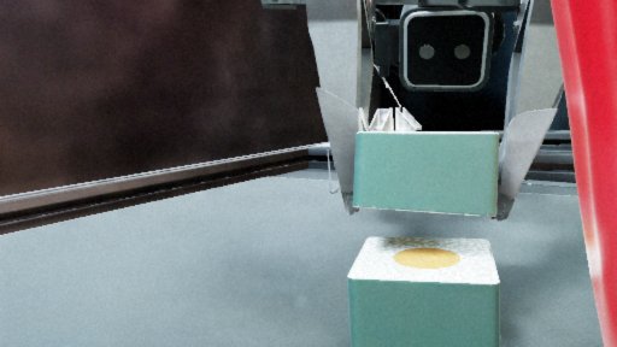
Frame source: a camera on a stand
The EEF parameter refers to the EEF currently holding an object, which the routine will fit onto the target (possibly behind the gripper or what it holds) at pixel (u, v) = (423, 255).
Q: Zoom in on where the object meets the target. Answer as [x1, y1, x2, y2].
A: [260, 37, 570, 347]
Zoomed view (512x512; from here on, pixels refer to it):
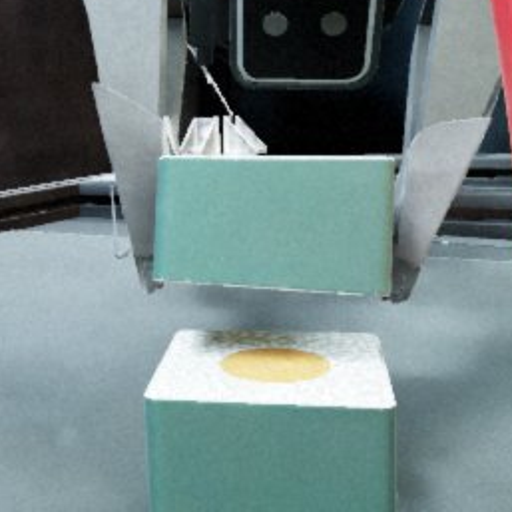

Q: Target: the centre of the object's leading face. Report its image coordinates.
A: [269, 285]

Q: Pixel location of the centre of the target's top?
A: [270, 360]

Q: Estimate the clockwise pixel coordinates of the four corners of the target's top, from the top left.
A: [176, 328], [378, 331], [399, 403], [139, 394]

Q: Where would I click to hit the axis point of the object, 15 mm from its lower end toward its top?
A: [273, 202]

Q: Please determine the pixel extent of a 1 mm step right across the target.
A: 6.1

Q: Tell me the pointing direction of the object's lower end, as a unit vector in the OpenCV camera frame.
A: [-0.06, 1.00, -0.02]

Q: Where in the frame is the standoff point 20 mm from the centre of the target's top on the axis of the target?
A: [267, 242]

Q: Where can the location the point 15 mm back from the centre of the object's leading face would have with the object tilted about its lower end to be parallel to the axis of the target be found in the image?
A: [267, 202]

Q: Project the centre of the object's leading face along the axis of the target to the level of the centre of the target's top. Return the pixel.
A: [270, 339]

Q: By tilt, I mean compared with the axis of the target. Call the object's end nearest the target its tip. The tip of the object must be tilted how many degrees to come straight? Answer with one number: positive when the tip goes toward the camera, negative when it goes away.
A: -11°

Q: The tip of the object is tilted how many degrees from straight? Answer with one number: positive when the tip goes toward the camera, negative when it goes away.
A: +11°

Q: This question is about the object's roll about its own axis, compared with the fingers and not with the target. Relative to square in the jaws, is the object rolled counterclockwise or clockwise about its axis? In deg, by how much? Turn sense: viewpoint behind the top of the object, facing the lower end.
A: 0°

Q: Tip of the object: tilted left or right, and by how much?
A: Left by 5°

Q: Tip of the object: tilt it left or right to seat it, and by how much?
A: Right by 5°

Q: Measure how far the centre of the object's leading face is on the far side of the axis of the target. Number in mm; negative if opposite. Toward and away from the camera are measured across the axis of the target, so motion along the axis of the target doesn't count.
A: 12.5

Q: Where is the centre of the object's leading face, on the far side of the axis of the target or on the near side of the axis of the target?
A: Far side

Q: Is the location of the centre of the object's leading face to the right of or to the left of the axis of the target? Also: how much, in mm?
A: 0.2 mm right
